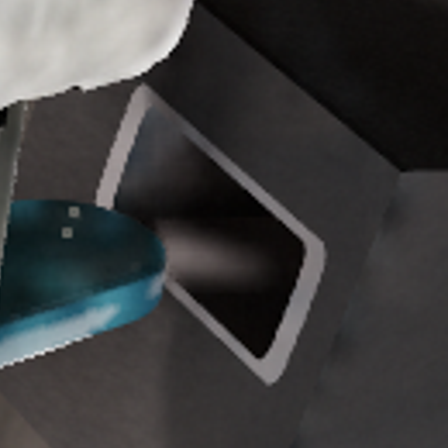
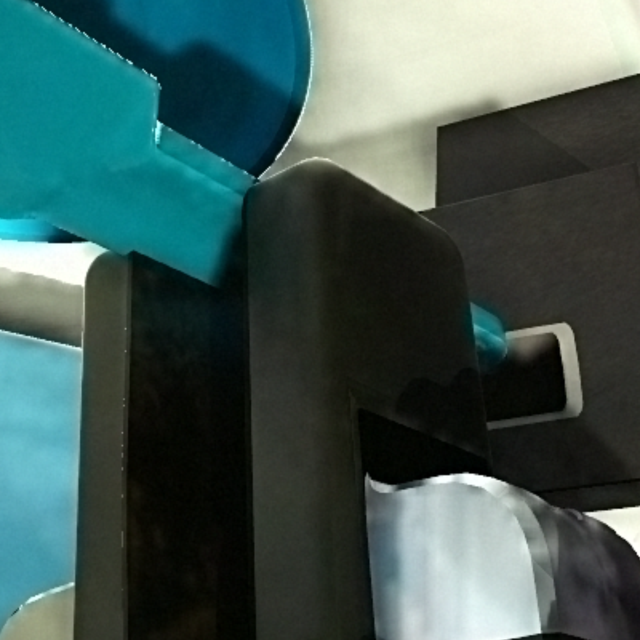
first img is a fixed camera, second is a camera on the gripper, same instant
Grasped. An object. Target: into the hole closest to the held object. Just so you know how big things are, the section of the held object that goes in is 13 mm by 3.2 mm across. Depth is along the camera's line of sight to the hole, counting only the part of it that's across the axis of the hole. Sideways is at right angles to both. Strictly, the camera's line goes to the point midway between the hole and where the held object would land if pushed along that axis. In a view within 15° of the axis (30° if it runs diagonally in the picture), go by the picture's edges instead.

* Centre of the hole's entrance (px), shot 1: [204, 230]
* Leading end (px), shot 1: [135, 239]
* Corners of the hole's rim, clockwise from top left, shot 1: [147, 100], [311, 247], [263, 367], [106, 215]
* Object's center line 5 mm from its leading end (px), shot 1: [80, 256]
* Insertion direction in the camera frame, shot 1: [0.82, -0.01, 0.57]
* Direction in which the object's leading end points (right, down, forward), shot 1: [0.73, -0.22, 0.65]
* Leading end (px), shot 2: [476, 363]
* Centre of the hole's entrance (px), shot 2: [482, 383]
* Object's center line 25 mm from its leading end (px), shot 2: [335, 292]
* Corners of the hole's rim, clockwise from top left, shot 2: [402, 358], [558, 330], [568, 410], [409, 434]
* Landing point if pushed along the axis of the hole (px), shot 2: [490, 371]
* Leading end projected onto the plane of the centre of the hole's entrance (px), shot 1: [189, 237]

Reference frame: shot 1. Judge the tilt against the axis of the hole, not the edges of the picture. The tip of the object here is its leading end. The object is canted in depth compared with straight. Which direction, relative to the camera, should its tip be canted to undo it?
Toward the camera

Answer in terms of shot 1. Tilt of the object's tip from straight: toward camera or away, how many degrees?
Away, 6°

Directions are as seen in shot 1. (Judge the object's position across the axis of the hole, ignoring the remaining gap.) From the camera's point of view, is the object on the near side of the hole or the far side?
The far side.

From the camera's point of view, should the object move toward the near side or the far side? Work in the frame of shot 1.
Toward the near side.

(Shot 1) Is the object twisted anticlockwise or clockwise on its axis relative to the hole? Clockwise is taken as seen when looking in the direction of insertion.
Anticlockwise

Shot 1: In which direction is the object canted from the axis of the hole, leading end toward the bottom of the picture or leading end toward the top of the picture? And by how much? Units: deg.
12 deg up

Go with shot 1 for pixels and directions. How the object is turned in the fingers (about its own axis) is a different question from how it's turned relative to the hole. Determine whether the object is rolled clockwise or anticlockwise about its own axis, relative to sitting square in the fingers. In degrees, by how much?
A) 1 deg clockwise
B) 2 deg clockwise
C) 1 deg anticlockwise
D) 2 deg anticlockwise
D
